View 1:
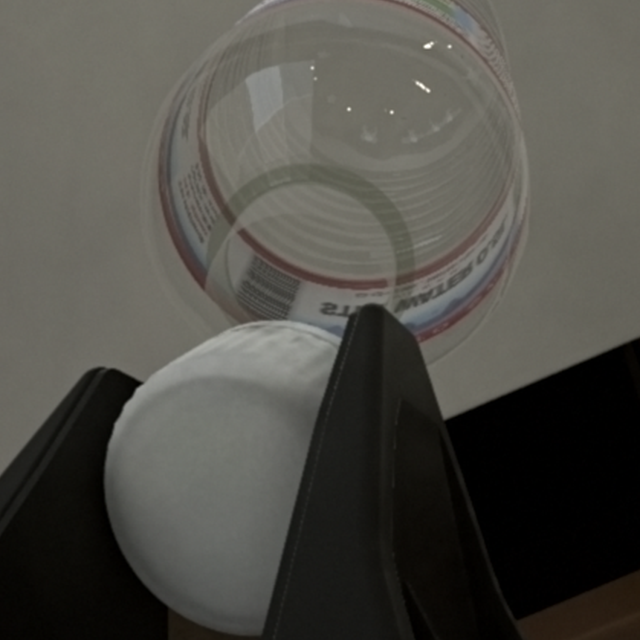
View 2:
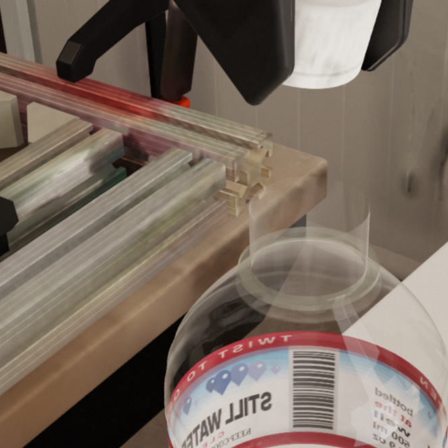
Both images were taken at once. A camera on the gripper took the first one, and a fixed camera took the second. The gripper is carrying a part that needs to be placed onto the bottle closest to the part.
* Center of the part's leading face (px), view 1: [282, 454]
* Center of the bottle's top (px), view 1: [309, 267]
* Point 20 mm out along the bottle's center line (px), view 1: [290, 322]
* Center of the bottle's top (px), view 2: [308, 263]
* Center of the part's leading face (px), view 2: [288, 45]
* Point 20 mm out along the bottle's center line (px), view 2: [309, 179]
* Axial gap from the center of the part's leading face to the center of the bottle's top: 47.3 mm
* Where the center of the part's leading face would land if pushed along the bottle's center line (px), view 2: [289, 257]
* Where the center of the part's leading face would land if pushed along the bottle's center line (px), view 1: [328, 292]

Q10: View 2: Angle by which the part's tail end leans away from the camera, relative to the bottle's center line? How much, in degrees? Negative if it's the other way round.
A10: -5.1

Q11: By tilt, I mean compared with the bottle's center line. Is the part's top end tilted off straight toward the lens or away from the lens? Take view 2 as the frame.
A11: Toward the lens, 5.1 degrees.

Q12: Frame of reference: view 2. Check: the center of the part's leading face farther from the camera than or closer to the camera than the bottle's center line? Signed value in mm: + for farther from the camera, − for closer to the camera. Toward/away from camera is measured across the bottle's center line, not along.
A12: 2.1

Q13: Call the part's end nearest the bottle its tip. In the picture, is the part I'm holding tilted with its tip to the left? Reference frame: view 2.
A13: Yes

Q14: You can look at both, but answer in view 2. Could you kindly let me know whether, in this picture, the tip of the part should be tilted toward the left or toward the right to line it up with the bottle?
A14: The tip should be tilted toward the right.

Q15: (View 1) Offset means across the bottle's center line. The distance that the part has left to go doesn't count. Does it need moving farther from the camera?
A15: No.

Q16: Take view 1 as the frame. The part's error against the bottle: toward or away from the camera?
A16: Away
